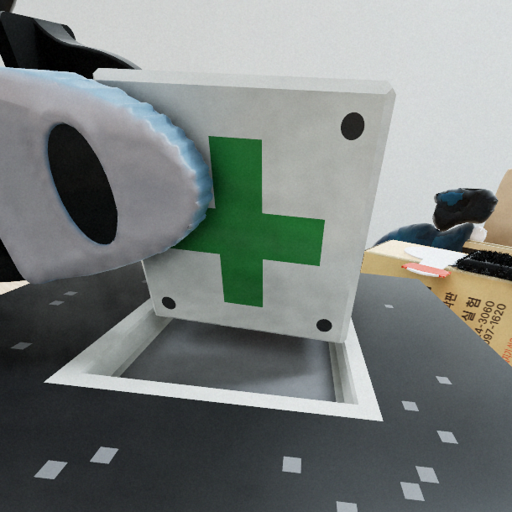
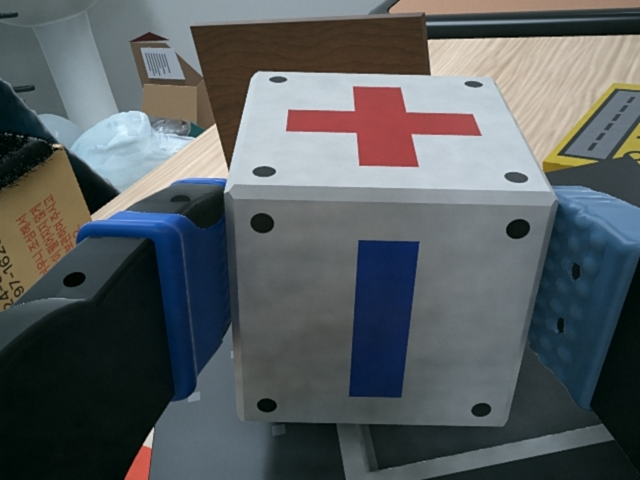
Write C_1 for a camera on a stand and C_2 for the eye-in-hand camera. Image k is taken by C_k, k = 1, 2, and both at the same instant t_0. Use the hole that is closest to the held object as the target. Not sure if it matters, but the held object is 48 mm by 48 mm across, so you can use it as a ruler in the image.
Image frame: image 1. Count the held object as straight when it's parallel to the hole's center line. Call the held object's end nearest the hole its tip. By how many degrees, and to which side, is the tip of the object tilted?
4° to the right

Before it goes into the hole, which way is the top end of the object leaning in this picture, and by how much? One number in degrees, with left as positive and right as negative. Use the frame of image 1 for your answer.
4°

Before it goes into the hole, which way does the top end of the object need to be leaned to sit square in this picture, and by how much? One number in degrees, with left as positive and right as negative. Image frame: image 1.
-4°

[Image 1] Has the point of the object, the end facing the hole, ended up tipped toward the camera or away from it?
Away from it

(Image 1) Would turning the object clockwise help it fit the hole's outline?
No.

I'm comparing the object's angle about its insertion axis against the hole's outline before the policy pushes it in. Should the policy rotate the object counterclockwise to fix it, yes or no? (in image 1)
Yes.

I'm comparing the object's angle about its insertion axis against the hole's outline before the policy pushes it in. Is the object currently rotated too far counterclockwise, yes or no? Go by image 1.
No.

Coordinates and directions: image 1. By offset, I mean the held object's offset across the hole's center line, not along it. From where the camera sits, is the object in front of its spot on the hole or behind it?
behind

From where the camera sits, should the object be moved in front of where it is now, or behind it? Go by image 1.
in front

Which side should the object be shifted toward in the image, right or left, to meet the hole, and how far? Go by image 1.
Left, 6.1 mm
